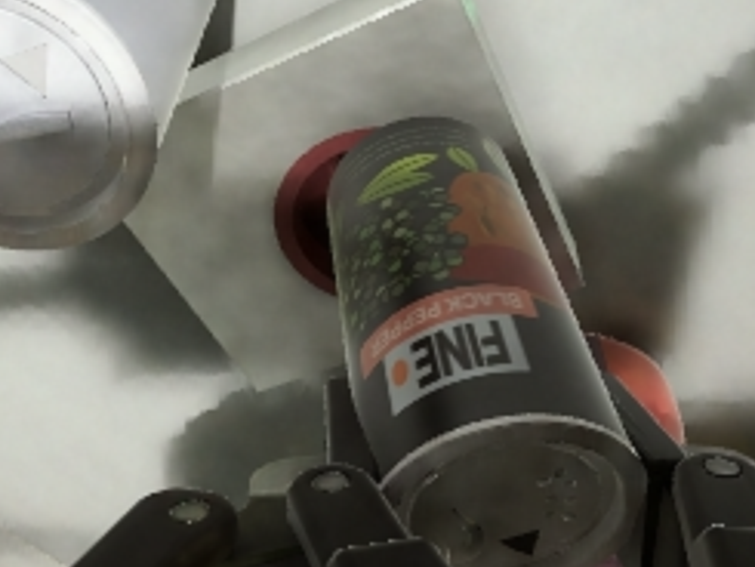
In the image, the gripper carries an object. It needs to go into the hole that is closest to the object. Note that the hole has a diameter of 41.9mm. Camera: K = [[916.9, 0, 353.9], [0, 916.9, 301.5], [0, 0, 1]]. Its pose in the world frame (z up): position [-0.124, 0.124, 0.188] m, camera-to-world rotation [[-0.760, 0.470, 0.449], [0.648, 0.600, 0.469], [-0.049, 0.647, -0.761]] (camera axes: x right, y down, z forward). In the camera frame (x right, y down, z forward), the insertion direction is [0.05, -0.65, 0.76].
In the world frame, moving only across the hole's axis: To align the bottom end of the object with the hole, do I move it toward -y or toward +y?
+y
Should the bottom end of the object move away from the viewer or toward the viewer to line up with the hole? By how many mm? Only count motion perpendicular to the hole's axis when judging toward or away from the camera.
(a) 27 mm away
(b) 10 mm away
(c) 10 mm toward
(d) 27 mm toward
b
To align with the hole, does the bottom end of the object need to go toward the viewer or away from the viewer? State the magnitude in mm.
Away, 10 mm
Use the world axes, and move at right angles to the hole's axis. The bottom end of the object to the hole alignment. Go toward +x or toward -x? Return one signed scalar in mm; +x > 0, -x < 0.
13
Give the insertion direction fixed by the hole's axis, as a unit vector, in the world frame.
[0.00, 0.00, -1.00]
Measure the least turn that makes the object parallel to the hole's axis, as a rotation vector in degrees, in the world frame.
[5, 7, 0]
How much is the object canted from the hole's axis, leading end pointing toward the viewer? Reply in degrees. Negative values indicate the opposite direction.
-1
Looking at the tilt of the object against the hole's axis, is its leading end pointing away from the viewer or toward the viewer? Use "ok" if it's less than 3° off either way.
ok
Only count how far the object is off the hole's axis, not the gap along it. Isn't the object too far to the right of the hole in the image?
Yes
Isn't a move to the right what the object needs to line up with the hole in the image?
No
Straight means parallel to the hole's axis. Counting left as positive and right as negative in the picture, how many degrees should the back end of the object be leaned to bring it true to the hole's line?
8°
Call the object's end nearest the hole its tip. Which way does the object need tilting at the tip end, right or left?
Right
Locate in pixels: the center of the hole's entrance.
(382, 223)
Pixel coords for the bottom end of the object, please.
(419, 199)
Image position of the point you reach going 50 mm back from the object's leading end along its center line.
(461, 352)
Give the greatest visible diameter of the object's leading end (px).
188 px
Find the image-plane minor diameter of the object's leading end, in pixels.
154 px
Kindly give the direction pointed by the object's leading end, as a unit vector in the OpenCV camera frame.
[-0.09, -0.63, 0.77]
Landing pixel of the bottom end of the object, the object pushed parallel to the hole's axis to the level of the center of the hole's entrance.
(419, 188)
